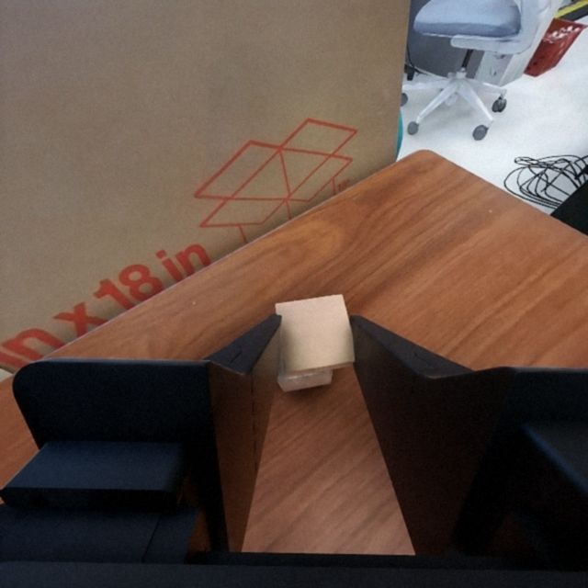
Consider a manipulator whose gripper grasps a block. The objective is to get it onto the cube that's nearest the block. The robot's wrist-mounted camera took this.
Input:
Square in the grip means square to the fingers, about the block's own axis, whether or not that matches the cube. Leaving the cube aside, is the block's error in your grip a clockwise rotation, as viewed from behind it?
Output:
No
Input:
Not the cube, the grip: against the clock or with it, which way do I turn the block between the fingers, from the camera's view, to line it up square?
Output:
with
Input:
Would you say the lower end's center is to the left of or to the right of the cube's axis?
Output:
right
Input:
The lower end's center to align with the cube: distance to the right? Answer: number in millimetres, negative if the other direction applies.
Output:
-6.1
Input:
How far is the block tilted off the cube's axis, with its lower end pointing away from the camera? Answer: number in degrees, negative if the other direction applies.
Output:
7
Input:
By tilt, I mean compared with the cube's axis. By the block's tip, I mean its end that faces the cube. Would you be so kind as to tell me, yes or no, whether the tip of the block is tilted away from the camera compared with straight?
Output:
Yes
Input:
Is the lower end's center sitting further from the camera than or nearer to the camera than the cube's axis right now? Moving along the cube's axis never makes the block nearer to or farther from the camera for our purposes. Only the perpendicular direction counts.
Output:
nearer
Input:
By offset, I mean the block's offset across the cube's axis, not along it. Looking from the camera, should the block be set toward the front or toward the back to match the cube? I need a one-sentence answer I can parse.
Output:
It should be set toward the back.
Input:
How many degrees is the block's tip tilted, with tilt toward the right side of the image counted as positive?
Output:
-4°
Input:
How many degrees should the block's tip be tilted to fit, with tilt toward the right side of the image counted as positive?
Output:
4°
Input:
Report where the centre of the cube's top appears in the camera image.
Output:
[300, 348]
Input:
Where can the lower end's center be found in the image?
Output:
[312, 339]
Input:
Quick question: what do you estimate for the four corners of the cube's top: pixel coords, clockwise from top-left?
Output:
[270, 327], [321, 319], [333, 372], [276, 381]
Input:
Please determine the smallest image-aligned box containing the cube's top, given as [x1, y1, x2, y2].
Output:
[270, 319, 333, 381]
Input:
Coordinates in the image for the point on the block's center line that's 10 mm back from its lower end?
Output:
[314, 334]
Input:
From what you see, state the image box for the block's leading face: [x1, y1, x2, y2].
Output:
[276, 306, 351, 377]
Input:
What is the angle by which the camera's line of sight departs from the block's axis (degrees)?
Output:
14
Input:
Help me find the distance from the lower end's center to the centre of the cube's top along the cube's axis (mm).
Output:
19.3
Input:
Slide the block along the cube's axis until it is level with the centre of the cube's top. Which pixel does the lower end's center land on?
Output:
[312, 352]
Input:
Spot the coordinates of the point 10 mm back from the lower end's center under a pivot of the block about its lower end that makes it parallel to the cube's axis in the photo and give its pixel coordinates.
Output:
[312, 331]
